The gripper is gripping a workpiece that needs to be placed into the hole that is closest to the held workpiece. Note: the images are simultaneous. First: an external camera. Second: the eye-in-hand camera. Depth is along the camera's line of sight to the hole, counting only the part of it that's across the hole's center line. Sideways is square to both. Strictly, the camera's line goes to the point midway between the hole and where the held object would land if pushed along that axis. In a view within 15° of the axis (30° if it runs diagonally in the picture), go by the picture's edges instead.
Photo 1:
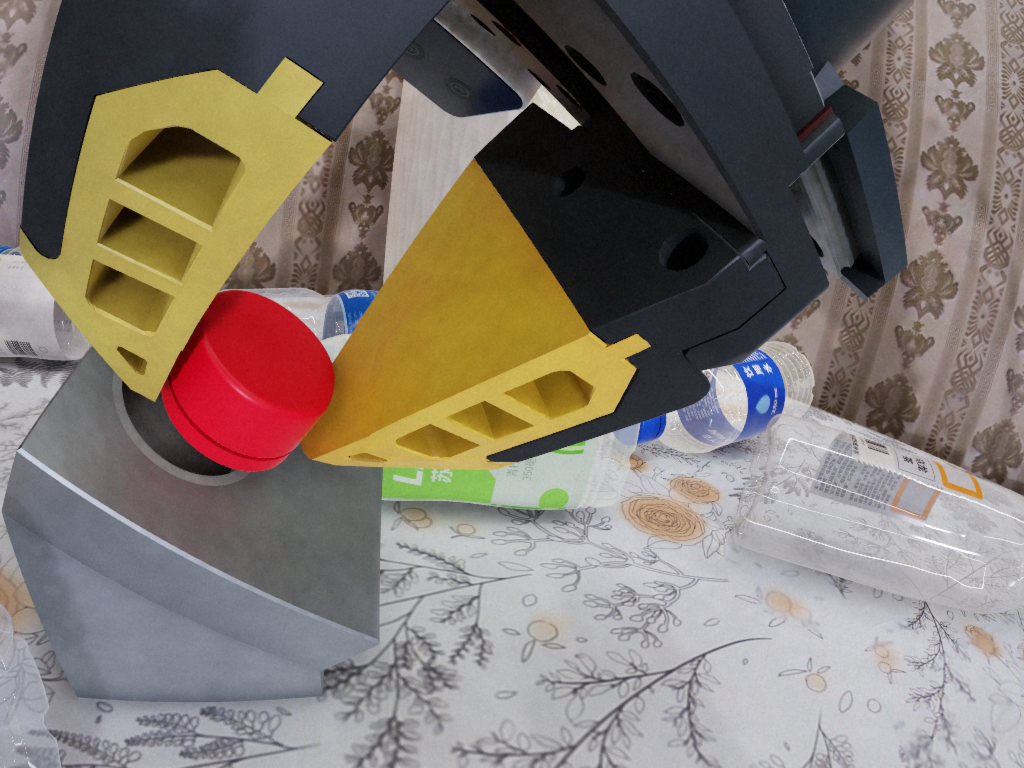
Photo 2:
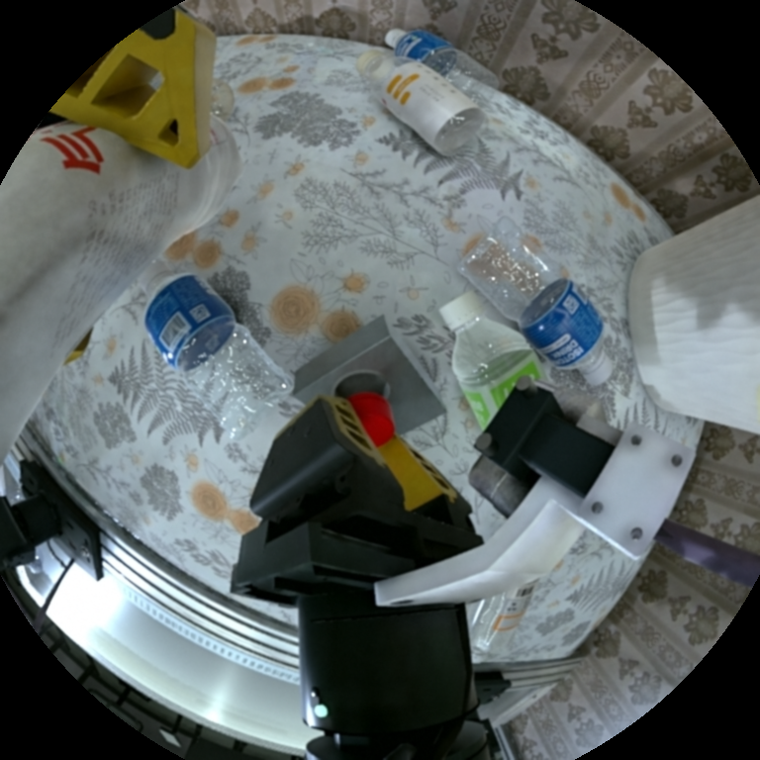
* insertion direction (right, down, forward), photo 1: [-0.76, 0.58, 0.30]
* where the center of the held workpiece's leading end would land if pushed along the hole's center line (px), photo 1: [210, 429]
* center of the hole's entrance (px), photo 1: [193, 404]
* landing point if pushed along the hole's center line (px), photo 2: [363, 401]
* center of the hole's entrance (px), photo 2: [362, 393]
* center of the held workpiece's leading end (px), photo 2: [364, 412]

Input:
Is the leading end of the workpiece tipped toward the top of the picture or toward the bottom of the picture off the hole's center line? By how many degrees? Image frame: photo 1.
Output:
4 degrees down
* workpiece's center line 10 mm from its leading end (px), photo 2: [366, 424]
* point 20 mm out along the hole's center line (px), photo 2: [366, 420]
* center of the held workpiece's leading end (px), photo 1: [230, 405]
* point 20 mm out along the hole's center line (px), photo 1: [242, 342]

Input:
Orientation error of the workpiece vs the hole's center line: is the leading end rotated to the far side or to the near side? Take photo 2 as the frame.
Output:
far side

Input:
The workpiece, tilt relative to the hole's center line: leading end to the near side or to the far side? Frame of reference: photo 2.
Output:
far side

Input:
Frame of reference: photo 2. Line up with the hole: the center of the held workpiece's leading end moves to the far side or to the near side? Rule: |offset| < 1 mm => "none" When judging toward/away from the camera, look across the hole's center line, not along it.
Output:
near side

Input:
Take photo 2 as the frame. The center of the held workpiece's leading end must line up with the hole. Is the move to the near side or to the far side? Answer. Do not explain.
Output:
near side
